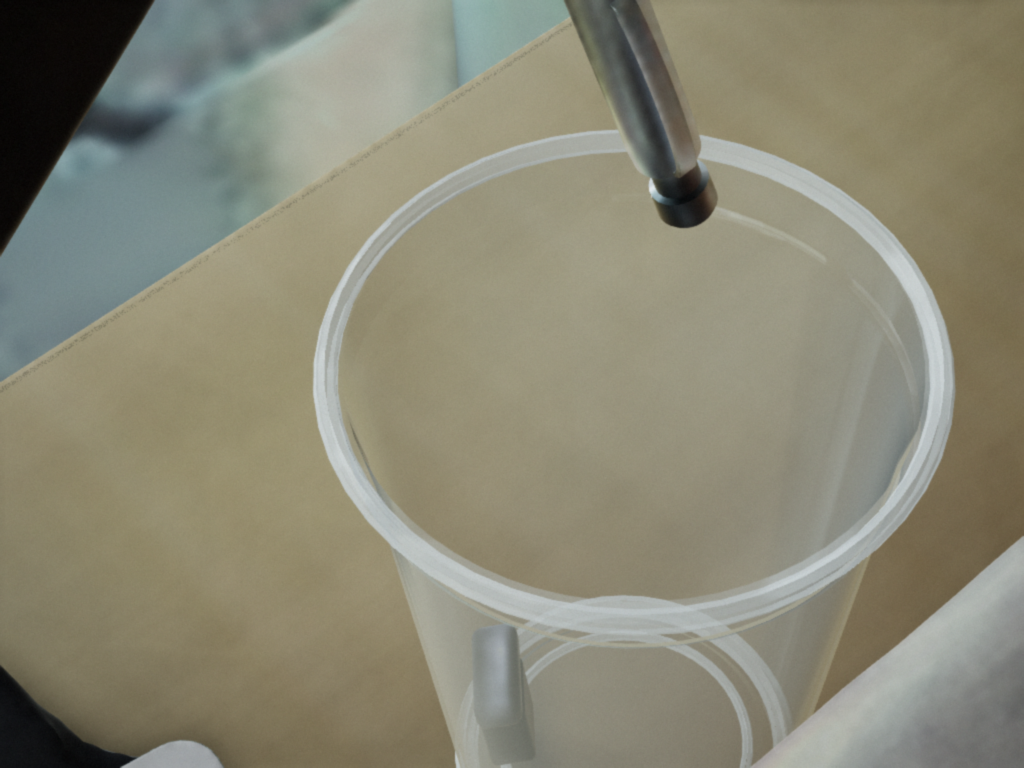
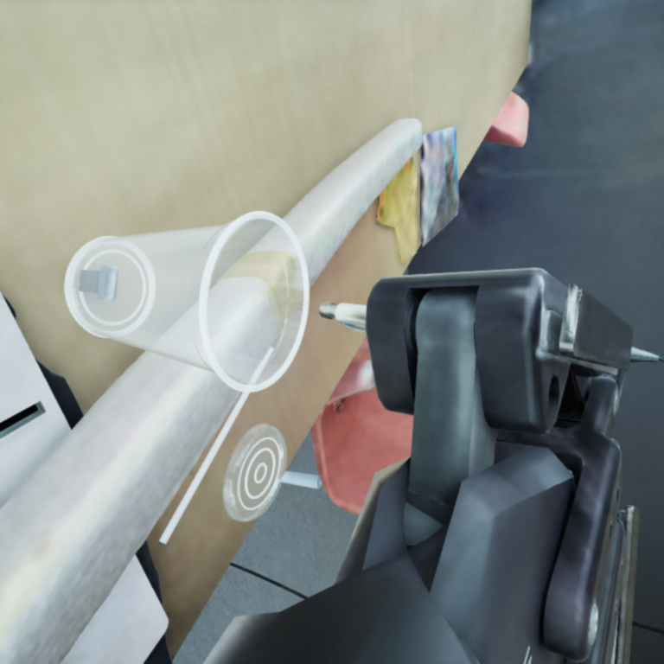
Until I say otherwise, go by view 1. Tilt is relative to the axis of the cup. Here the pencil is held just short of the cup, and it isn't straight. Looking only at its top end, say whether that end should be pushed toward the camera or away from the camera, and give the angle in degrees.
Away from the camera, 4°

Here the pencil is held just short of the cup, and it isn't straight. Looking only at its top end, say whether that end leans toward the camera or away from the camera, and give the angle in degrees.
Toward the camera, 4°

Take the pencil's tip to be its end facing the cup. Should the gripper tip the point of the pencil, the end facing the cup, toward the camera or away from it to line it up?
Toward the camera

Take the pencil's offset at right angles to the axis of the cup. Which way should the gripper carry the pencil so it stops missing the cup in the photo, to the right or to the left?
It should carry it to the left.

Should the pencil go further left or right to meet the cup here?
left

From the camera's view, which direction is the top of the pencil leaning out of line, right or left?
Left

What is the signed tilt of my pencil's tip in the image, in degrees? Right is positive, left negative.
16°

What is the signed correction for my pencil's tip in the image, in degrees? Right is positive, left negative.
-16°

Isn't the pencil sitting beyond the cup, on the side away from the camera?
Yes
